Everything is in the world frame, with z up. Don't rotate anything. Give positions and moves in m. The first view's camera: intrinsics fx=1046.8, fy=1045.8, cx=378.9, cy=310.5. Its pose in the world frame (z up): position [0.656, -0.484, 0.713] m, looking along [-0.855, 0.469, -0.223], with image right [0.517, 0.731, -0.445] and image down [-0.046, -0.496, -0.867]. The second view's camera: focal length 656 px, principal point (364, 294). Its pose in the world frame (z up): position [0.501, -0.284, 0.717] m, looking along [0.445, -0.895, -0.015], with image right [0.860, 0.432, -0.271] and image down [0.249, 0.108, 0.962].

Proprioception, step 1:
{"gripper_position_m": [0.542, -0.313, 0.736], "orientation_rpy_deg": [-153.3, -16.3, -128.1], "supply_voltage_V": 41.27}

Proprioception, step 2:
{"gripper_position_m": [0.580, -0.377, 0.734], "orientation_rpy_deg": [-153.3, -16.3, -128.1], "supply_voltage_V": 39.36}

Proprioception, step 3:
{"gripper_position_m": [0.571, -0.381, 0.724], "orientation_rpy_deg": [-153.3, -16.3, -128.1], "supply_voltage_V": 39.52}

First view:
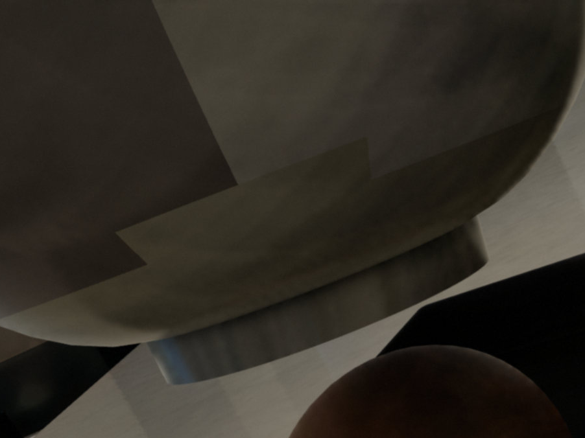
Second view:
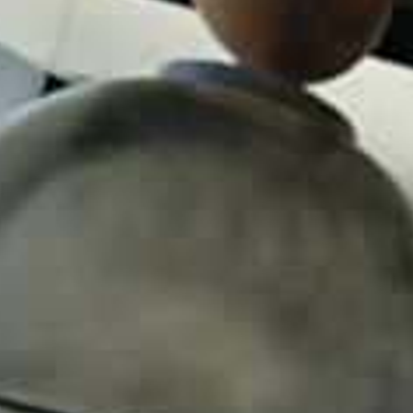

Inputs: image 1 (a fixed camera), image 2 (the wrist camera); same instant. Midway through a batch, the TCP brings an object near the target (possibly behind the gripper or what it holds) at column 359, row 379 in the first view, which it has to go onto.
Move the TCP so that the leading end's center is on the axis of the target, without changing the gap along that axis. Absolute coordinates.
[0.570, -0.381, 0.724]

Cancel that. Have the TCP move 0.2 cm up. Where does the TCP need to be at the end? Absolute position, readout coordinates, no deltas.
[0.571, -0.381, 0.726]
